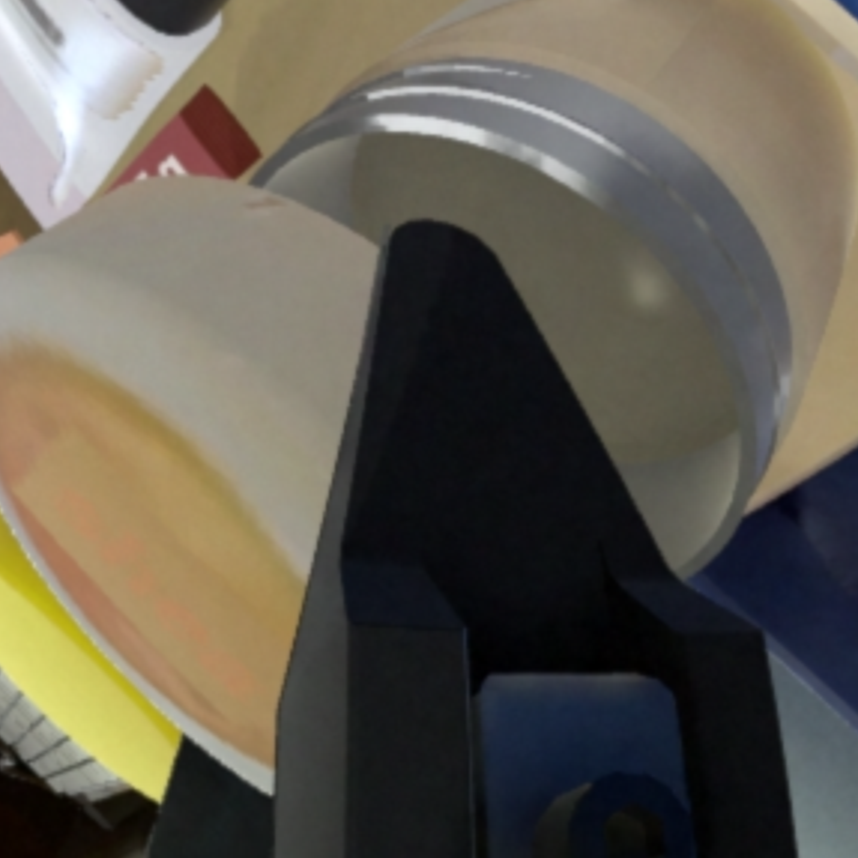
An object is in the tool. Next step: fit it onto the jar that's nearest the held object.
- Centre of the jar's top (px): [461, 395]
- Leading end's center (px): [301, 501]
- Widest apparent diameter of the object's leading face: 711 px
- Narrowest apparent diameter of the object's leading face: 381 px
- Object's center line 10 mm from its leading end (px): [232, 566]
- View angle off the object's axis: 61°
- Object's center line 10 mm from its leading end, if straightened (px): [236, 571]
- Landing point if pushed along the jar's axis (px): [400, 391]
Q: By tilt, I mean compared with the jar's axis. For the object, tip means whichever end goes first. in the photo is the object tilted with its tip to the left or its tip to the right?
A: right
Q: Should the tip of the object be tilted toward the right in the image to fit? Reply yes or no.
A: no
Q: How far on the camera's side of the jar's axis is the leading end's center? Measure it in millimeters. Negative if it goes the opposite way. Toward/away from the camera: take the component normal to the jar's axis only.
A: -6
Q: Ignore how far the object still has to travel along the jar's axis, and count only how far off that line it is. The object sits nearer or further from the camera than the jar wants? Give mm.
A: Further, 6 mm.
